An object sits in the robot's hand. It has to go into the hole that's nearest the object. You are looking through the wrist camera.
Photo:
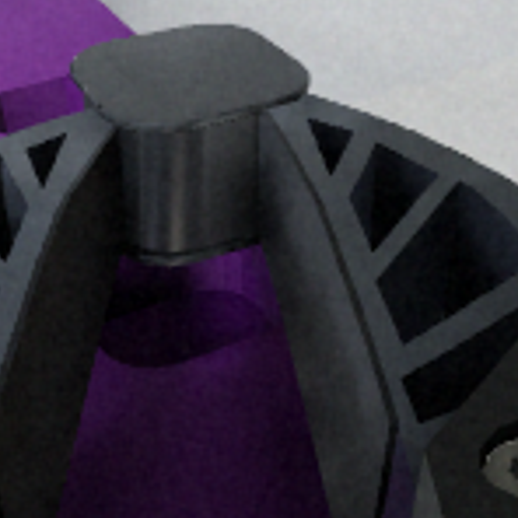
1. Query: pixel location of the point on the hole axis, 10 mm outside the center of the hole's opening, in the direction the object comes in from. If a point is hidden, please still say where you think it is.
(171, 234)
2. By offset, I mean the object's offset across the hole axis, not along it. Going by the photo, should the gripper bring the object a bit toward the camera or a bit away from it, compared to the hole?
A bit toward the camera, 3 mm.
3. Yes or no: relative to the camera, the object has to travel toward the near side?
Yes
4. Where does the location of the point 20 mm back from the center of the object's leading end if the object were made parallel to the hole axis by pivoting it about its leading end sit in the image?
(176, 77)
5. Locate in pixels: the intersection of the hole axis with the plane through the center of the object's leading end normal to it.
(169, 221)
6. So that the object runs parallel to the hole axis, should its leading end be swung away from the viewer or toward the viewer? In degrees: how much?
away, 1°
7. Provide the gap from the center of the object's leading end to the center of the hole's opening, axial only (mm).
12 mm
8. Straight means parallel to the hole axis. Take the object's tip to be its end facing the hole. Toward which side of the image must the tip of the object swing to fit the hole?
Right
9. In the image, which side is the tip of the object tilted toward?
Left
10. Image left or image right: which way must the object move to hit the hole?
Image left
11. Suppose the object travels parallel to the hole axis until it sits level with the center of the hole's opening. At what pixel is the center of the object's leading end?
(200, 277)
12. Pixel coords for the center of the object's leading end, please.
(192, 207)
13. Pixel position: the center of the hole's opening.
(179, 291)
